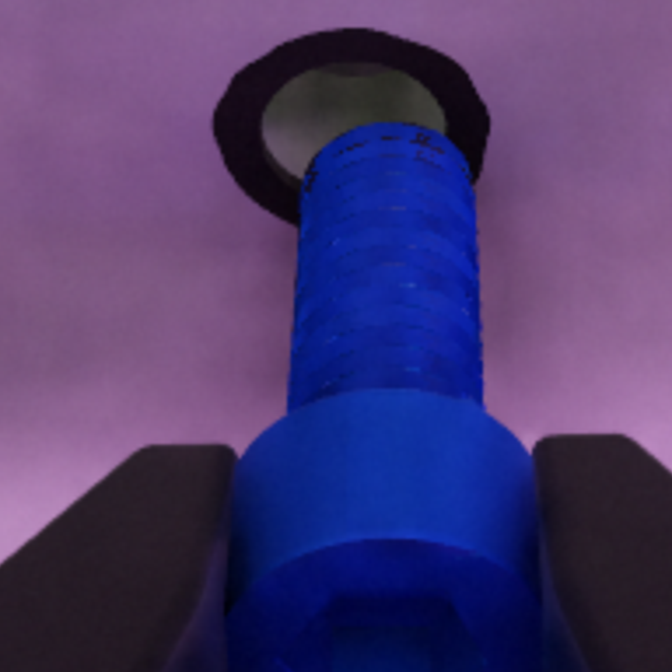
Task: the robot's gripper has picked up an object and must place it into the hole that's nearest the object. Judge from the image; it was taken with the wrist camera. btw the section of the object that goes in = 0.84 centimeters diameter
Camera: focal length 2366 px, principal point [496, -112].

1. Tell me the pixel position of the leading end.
[387, 190]
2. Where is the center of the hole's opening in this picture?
[353, 134]
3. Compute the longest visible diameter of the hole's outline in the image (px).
187
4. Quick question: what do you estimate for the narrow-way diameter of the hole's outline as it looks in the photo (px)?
143
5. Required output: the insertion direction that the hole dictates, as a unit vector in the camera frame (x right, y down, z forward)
[-0.04, -0.56, 0.83]
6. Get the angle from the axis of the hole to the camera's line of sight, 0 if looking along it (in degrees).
40
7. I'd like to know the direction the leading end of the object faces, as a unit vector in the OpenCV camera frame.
[-0.06, -0.52, 0.85]
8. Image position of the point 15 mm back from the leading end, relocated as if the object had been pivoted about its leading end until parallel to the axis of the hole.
[389, 426]
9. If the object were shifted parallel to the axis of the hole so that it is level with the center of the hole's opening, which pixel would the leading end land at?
[387, 175]
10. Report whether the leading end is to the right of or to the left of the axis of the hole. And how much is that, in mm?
1.6 mm right
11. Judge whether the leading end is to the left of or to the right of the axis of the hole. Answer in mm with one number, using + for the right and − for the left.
1.6
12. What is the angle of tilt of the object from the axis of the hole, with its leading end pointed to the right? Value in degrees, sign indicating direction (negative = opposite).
-1
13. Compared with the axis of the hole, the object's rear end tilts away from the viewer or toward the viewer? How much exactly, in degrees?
3° toward
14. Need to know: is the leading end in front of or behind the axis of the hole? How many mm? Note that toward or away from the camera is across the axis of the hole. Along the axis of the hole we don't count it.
2.6 mm behind
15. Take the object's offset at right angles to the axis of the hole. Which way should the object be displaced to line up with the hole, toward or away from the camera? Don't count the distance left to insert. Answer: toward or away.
toward
